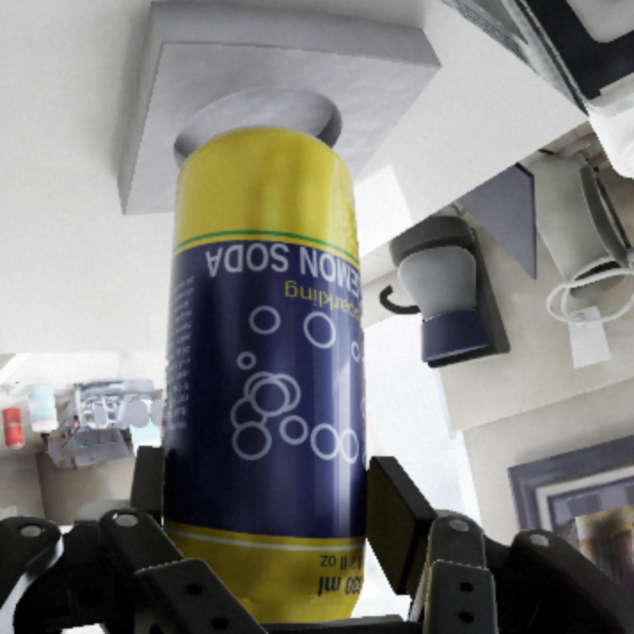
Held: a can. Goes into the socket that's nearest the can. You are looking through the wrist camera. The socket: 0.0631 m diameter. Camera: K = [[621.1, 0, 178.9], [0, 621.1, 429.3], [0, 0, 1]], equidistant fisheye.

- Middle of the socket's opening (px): (259, 142)
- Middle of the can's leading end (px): (264, 170)
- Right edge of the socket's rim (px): (342, 121)
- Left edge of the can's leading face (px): (191, 178)
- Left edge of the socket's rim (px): (176, 165)
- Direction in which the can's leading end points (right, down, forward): [0.05, -0.98, 0.21]
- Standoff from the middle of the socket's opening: 19 mm
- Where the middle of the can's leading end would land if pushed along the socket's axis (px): (251, 127)
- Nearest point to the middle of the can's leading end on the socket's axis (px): (271, 183)
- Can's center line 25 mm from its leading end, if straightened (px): (282, 233)
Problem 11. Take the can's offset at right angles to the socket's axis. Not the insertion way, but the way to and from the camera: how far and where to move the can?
10 mm farther from the camera
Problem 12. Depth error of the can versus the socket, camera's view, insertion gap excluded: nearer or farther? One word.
nearer
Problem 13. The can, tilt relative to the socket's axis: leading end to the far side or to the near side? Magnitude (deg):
5° to the far side
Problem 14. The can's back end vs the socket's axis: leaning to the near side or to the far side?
Near side
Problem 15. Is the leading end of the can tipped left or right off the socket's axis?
Right
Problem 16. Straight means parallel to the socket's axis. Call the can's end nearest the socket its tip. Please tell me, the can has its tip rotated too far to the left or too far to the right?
Too far to the right.
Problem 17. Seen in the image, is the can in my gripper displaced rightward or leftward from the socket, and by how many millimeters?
Leftward, 1 mm
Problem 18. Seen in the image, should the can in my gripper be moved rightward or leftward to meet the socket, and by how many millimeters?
Rightward, 1 mm
